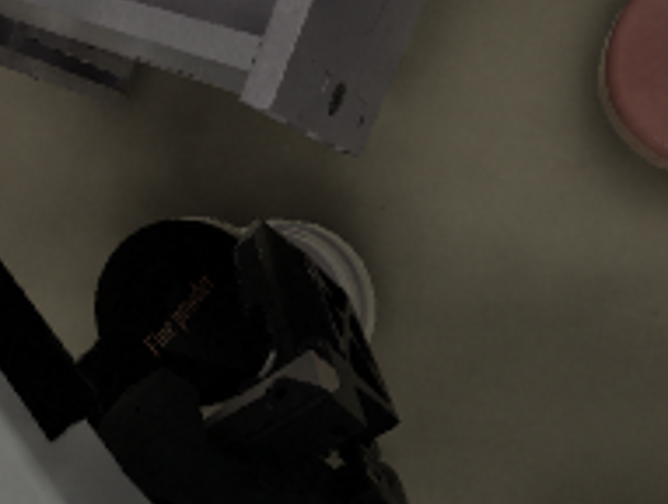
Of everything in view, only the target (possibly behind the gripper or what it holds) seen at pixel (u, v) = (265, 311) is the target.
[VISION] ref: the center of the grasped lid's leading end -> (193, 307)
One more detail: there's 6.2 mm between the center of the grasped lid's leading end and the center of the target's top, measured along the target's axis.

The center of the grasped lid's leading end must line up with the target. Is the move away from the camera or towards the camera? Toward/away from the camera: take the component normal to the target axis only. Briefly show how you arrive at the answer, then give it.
Leading end at (193, 307), target at (265, 311)
Gap along the axis ≈ 6.2 mm
Pushed straight on, it lands at (202, 306)
Its miss has a component of 60.5 px away from the camera
Scale that way ≈ 3.24 px/mm
Offset = 60.5 / 3.24 = 18.7 mm
Answer: Towards

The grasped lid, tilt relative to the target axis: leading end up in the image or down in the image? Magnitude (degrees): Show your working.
Leading end at (193, 307)
10 mm back along its center line: (182, 314)
If it were straight, that would be at (177, 310)
The difference has a component of 4.3 px down in the image
At about 3.68 px/mm, that's 4.3 / 3.68 = 1.2 mm
Its back end leans asin(1.2 / 10) = 7° that way, so its leading end points up in the image
Answer: Up, 7 deg

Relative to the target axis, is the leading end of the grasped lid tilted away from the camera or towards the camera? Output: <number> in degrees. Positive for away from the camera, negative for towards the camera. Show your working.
Leading end at (193, 307)
10 mm back along its center line: (182, 314)
If it were straight, that would be at (177, 310)
The difference has a component of 3.4 px towards the camera
At about 3.28 px/mm, that's 3.4 / 3.28 = 1.0 mm
Its back end leans asin(1.0 / 10) = 6° that way, so its leading end points away from the camera
Answer: 6

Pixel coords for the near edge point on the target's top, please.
(350, 294)

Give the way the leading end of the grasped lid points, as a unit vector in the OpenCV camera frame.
[0.36, -0.10, 0.93]

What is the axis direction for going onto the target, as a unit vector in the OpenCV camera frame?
[0.47, -0.01, 0.88]

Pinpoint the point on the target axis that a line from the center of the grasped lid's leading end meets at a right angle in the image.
(257, 312)
